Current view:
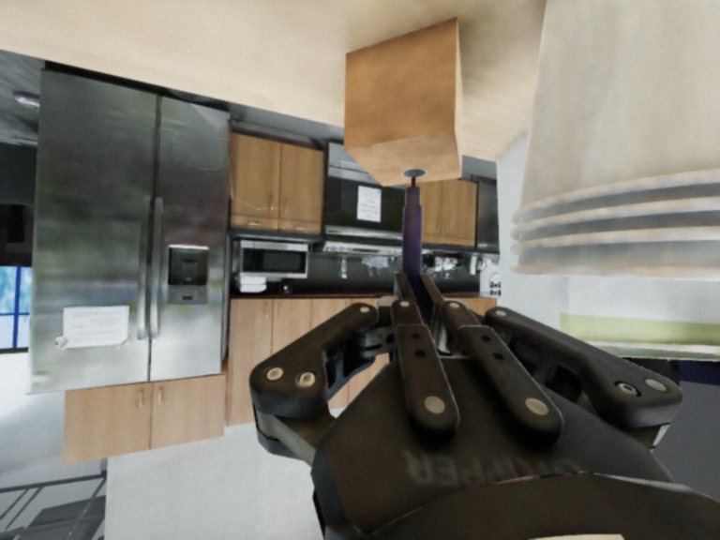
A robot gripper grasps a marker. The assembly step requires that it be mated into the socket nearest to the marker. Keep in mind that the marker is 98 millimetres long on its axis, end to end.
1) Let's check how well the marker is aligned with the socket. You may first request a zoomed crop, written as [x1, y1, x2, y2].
[350, 150, 460, 260]
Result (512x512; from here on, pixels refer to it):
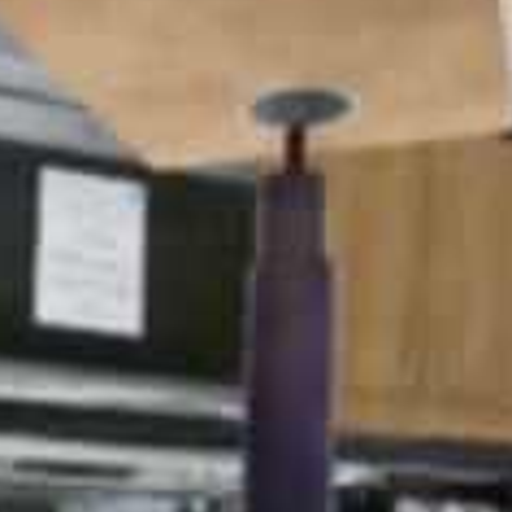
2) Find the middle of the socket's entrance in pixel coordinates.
[299, 109]
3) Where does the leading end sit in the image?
[295, 123]
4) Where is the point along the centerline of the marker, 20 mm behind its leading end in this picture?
[292, 274]
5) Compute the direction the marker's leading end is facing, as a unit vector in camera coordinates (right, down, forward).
[0.03, -1.00, 0.02]
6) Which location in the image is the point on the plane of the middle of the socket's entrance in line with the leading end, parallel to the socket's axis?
[296, 100]
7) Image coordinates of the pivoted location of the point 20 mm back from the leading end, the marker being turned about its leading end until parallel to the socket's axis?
[292, 275]
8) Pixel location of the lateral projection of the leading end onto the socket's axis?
[299, 132]
